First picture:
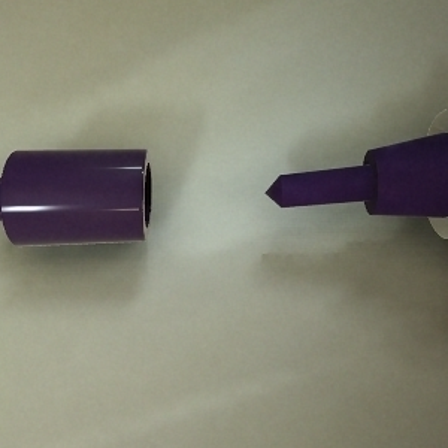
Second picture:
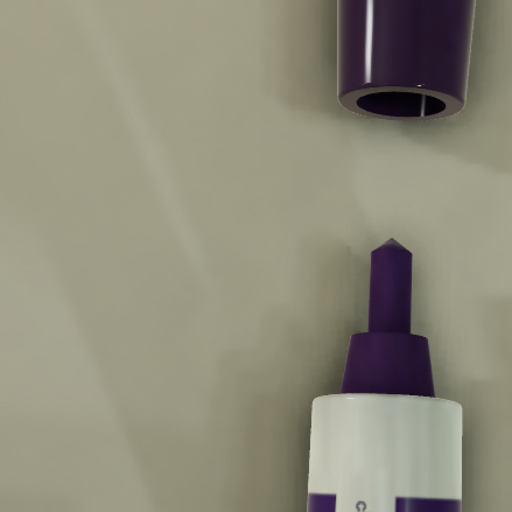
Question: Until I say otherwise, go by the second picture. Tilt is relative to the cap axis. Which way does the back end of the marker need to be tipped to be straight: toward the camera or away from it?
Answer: The back end needs to be tipped away from the camera.

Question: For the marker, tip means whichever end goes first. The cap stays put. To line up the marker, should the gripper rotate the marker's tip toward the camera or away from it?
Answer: Rotate the tip 7° toward the camera.

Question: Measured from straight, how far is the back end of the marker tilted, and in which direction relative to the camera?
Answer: 7°, toward the camera
